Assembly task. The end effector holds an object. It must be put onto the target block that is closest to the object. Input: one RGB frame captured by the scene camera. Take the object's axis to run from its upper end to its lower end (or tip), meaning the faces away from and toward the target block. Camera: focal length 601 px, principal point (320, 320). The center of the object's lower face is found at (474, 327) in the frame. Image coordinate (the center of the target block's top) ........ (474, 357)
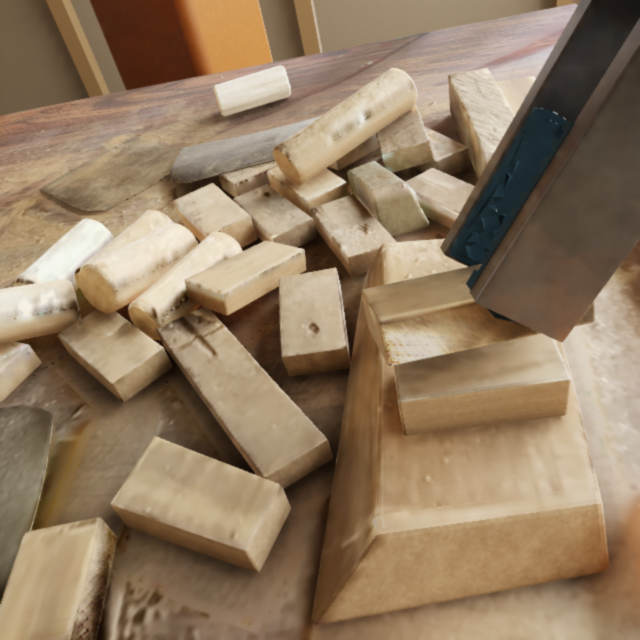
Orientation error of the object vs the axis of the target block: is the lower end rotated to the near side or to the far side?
near side
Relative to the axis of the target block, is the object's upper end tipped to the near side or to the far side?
far side
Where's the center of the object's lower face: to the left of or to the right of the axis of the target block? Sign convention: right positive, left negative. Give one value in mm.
+0.3
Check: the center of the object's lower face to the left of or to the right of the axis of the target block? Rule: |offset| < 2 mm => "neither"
neither
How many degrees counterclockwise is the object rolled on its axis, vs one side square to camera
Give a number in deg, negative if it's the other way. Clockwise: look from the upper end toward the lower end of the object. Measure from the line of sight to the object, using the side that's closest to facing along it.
+11.1
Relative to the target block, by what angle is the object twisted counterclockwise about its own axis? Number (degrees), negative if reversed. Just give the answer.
+3.7
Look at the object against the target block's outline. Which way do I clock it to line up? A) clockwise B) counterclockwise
A
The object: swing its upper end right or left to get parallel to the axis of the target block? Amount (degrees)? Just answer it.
right, 4.7°
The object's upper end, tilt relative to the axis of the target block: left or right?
left
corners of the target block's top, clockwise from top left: (387, 338), (544, 314), (574, 379), (397, 403)
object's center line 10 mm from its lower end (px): (469, 292)
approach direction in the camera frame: [0.19, 0.73, 0.65]
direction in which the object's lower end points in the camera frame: [0.22, 0.89, 0.41]
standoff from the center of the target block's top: 10.6 mm
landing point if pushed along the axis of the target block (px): (475, 355)
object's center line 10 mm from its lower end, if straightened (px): (473, 297)
